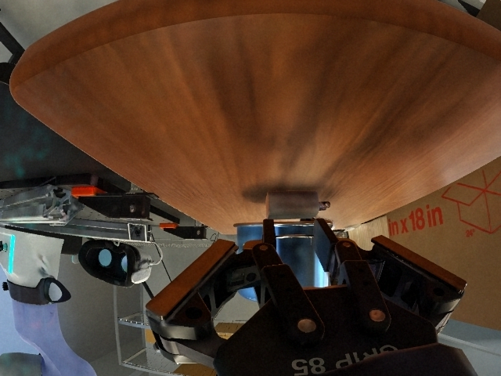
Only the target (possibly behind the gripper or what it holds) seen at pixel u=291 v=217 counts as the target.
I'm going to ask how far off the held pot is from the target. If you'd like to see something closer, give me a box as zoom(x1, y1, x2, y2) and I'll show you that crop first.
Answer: zoom(210, 160, 380, 330)
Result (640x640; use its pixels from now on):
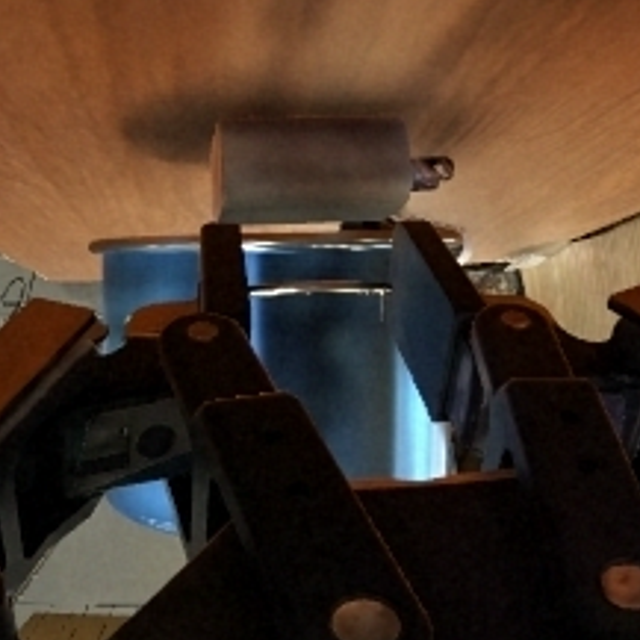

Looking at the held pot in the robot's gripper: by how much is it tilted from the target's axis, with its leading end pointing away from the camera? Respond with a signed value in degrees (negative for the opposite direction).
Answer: -6

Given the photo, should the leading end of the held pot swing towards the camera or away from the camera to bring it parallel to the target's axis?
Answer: away

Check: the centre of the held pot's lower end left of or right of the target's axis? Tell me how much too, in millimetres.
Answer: left, 8.7 mm

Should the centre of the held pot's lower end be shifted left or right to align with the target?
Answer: right

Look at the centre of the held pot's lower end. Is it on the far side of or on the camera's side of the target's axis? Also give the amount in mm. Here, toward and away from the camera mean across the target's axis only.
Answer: Unclear from this view: somewhere between 4.0 mm to the camera's side and 16.0 mm to the far side. A closer look or another angle would help.
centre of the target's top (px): (307, 217)
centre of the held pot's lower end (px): (275, 240)
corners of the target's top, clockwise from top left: (220, 209), (411, 203), (382, 222), (212, 228)
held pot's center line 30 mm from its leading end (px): (276, 355)
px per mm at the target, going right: 3.9
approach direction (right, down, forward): [-0.02, -0.96, 0.29]
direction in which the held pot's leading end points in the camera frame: [0.00, -0.98, 0.19]
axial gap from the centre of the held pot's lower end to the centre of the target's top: 5.3 mm
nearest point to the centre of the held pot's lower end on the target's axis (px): (308, 237)
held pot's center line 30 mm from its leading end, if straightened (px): (280, 355)
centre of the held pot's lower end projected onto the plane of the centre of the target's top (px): (274, 220)
